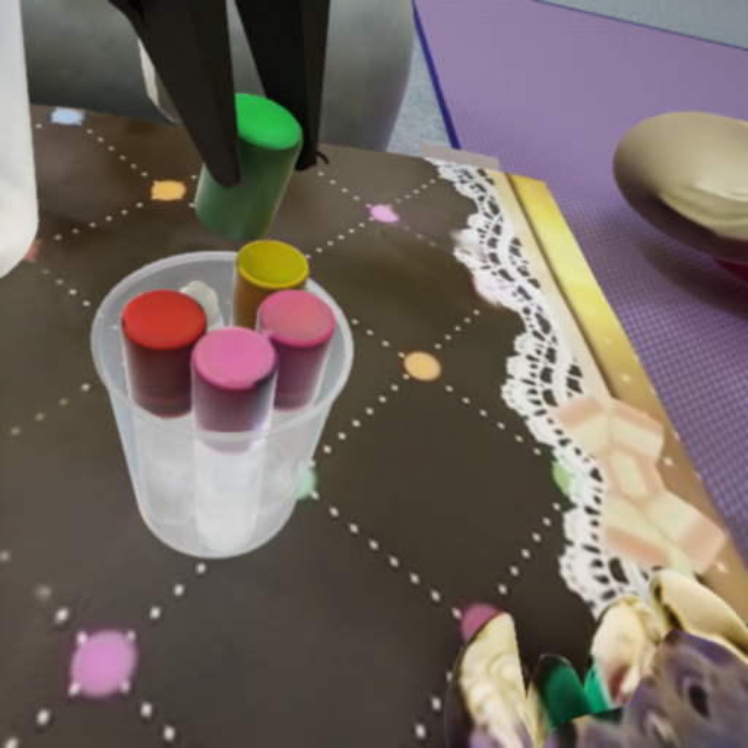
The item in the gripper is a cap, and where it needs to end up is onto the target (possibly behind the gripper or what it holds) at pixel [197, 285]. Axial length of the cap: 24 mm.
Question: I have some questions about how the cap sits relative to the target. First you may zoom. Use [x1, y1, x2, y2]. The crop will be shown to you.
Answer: [70, 80, 340, 350]
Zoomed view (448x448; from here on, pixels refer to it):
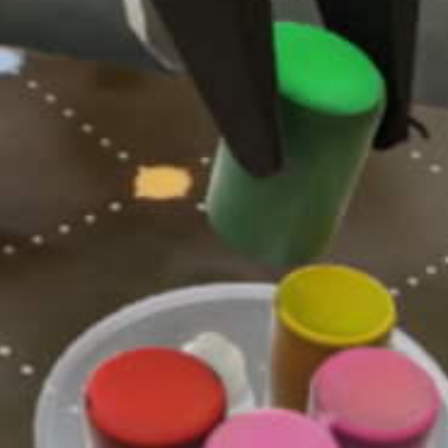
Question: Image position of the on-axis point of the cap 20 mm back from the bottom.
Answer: [311, 92]
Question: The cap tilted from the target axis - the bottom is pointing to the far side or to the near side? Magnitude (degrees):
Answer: far side, 8.0°
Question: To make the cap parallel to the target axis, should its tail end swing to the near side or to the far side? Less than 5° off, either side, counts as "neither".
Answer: far side
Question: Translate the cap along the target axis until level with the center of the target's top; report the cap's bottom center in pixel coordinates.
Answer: [265, 318]
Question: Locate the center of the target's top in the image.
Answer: [211, 340]
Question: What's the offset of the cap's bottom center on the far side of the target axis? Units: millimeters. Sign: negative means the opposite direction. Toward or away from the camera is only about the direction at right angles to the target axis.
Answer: +5
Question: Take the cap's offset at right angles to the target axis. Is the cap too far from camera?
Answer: Yes
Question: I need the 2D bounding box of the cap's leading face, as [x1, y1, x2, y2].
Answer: [206, 172, 333, 267]
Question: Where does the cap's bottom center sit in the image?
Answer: [271, 218]
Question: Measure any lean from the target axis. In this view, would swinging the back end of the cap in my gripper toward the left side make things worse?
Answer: No
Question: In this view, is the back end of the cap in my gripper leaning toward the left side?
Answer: No
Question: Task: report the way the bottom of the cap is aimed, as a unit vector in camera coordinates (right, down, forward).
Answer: [-0.40, 0.51, 0.76]
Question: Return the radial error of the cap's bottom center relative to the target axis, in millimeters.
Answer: 9 mm
